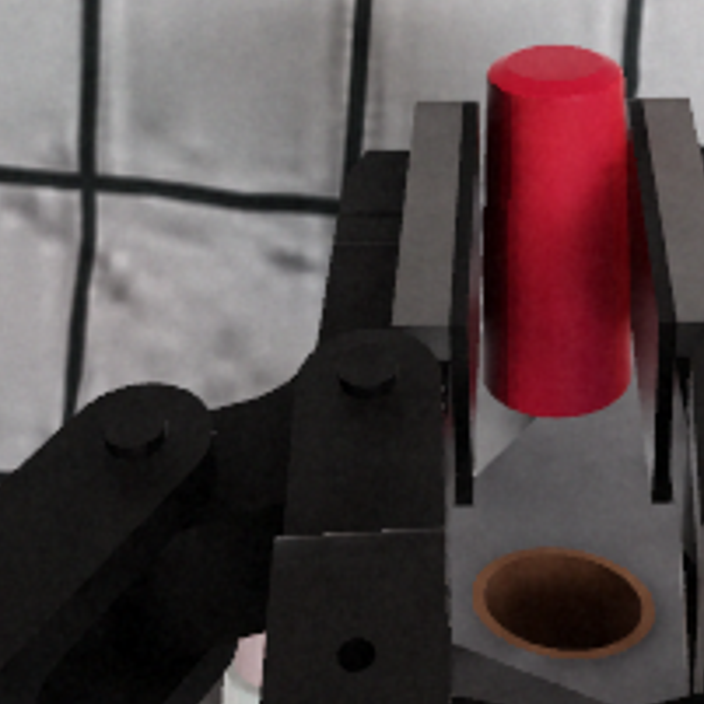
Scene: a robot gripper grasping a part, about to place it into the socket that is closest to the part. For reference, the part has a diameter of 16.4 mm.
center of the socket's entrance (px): (563,600)
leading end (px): (556,376)
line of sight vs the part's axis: 57.1°

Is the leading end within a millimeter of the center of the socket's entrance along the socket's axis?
no

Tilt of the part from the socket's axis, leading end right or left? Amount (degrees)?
right, 5.1°

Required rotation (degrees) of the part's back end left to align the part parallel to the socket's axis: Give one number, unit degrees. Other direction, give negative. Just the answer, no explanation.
-5.1
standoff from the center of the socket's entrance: 23.0 mm
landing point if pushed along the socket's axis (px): (537,568)

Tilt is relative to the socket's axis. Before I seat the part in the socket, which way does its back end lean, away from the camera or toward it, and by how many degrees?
Toward the camera, by 6.7 degrees.

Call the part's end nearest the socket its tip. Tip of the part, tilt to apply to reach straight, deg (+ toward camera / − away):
6.7°
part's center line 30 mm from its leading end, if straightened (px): (582,113)

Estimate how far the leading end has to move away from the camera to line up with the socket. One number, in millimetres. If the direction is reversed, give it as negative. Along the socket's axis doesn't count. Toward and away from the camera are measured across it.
-5.4

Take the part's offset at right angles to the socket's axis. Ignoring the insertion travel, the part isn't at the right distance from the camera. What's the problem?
It's too far from the camera.
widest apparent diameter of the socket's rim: 159 px
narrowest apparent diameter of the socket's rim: 94 px
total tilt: 8.4°
